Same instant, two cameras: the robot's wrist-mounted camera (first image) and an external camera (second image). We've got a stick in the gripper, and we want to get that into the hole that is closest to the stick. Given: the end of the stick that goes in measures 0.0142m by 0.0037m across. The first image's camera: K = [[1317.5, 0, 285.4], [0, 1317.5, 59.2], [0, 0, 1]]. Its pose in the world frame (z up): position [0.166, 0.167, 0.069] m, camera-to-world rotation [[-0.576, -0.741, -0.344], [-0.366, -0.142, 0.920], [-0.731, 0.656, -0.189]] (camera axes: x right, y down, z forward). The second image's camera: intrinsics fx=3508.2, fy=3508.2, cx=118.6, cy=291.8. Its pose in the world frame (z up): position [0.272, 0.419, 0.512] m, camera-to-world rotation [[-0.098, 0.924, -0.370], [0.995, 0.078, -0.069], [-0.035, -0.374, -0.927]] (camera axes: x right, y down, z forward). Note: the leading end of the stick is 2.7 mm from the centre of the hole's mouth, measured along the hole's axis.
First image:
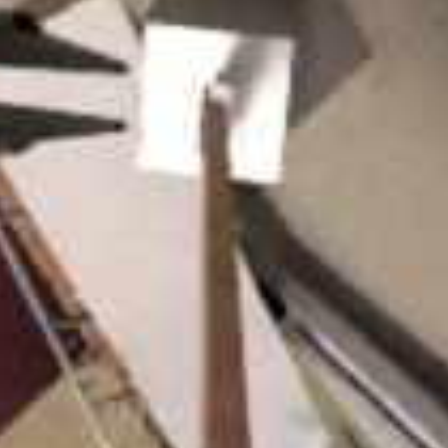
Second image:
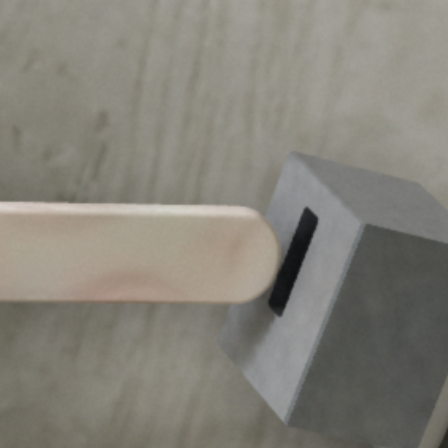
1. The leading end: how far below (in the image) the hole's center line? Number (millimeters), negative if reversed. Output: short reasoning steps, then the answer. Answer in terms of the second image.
Leading end at (278, 255), hole at (293, 262)
Gap along the axis ≈ 2.7 mm
Pushed straight in, it lands at (294, 259)
Its miss has a component of 2.5 px toward the top of the picture
Scale that way ≈ 6.86 px/mm
Offset = 2.5 / 6.86 = 0.4 mm
=> -0.4
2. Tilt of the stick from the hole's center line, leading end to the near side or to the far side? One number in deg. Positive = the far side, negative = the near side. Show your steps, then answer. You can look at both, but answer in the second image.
If it were straight, the stick would be seen about 63° from end-on
It's seen about 74° from end-on
Its tail end leans 74 - 63 = 11° to the far side, so its leading end points to the near side
=> -11
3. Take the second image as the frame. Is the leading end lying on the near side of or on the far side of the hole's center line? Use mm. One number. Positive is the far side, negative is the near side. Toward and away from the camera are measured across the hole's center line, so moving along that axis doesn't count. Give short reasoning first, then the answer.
The second image: leading end at (278, 255), hole at (293, 262)
The first image: leading end at (213, 129), hole at (215, 121)
Let g be the gap along the axis, d the offset away from the second image's camera, and s the offset downward in the second image
s ≈ -0.4 mm
In the second image it looks 2.3 mm out along the axis: 0.89 g + 0.45 d = 2.3
In the first image it looks 0.1 mm across the axis (right is positive): 0.9 d - 0.43 s = 0.1
Solving: g = 2.6 mm, d = -0.1 mm
=> -0.1
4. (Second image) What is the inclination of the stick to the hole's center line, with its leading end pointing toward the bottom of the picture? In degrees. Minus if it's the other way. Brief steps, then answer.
Leading end at (278, 255)
30 mm back along its center line: (77, 253)
If it were straight, that would be at (94, 211)
The difference has a component of 44.5 px toward the bottom of the picture
At about 7.01 px/mm, that's 44.5 / 7.01 = 6.3 mm
Its tail end leans asin(6.3 / 30) = 12° that way, so its leading end points toward the top of the picture
=> -12
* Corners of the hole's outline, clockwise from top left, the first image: (203, 83), (232, 86), (226, 159), (198, 156)
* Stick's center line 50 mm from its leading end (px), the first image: (215, 201)
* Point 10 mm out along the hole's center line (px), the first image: (209, 145)
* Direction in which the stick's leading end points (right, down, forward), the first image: [-0.06, -0.17, 0.98]
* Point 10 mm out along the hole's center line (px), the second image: (233, 247)
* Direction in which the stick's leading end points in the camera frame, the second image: [0.97, 0.01, 0.24]
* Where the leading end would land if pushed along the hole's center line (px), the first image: (215, 123)
